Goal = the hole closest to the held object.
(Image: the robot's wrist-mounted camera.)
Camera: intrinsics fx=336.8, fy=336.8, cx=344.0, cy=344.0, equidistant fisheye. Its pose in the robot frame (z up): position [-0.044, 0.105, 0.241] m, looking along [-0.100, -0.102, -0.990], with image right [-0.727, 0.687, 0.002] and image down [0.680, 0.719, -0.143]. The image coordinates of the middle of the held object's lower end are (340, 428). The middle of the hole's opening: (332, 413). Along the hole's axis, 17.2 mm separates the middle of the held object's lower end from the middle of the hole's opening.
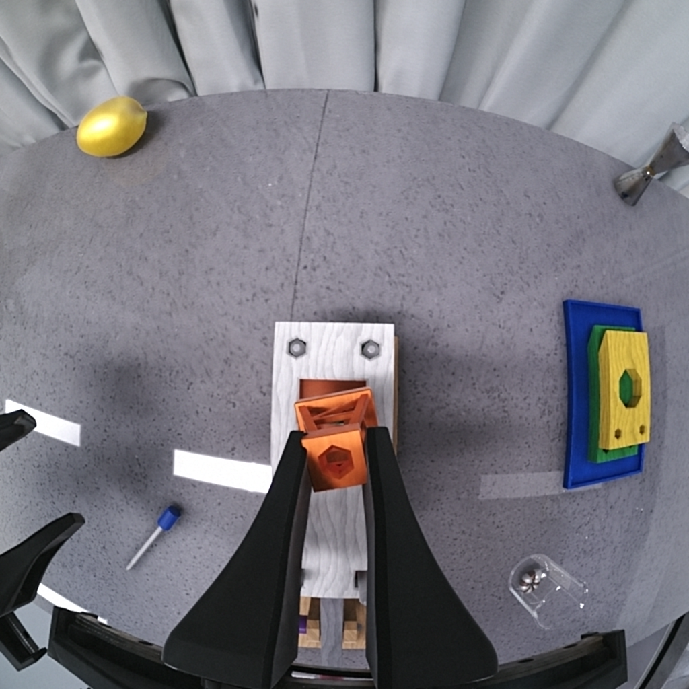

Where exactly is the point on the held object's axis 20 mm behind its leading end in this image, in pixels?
(338, 442)
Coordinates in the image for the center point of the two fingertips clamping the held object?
(339, 438)
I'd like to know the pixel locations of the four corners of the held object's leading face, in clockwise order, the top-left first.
(296, 399), (369, 385), (383, 455), (312, 468)
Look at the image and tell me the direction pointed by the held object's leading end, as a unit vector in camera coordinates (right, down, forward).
[0.02, 0.01, 1.00]
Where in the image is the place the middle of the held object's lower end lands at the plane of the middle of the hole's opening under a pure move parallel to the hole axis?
(340, 424)
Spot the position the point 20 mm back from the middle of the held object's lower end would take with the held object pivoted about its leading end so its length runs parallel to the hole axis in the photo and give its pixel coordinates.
(339, 434)
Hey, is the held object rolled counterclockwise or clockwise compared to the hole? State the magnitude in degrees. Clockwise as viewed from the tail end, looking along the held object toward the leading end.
12.5° counterclockwise
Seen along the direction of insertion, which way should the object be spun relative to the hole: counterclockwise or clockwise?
It should be spun clockwise.
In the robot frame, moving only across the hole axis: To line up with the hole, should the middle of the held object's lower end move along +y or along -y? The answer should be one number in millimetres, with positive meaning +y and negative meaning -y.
-6.5
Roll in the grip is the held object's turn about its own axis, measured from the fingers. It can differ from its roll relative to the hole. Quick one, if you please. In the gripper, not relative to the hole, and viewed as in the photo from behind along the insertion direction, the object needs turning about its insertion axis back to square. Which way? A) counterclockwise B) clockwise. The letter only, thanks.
B
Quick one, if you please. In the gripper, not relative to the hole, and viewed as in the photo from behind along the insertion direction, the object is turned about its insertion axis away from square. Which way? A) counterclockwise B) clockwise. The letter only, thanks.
A
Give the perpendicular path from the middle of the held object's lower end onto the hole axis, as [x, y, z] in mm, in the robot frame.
[-0.7, -6.5, 0.0]
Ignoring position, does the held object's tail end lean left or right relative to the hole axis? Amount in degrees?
1.2° left
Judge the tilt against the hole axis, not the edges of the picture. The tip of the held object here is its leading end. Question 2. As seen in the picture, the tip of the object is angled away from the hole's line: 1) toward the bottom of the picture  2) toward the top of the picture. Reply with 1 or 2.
2
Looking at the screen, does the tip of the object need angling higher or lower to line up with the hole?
Lower
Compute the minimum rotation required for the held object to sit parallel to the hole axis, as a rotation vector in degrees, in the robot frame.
[5, -6, 0]
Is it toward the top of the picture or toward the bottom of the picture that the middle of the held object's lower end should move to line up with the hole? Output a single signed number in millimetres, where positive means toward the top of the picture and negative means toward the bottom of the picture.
+5.2
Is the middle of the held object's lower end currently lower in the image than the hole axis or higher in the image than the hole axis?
lower
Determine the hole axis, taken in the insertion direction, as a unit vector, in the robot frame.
[0.00, 0.00, -1.00]
